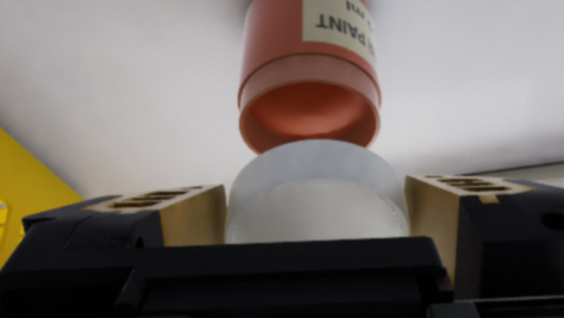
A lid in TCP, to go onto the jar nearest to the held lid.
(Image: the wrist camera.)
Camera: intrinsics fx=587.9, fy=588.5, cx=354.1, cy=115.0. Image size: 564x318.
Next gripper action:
Tilt the lid's tail end 10° away from the camera, pivoting on its leading end. Shift the lid 0.0021 m left. Then guide it straight on.
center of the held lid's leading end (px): (317, 203)
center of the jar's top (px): (310, 128)
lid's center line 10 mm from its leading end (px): (318, 228)
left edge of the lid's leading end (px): (229, 206)
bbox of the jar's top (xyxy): [238, 78, 380, 169]
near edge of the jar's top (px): (309, 78)
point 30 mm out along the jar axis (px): (311, 202)
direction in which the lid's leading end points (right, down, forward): [-0.07, -0.63, 0.77]
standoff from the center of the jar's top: 0.0301 m
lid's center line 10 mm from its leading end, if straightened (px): (318, 232)
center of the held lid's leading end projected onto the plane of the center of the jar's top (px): (316, 128)
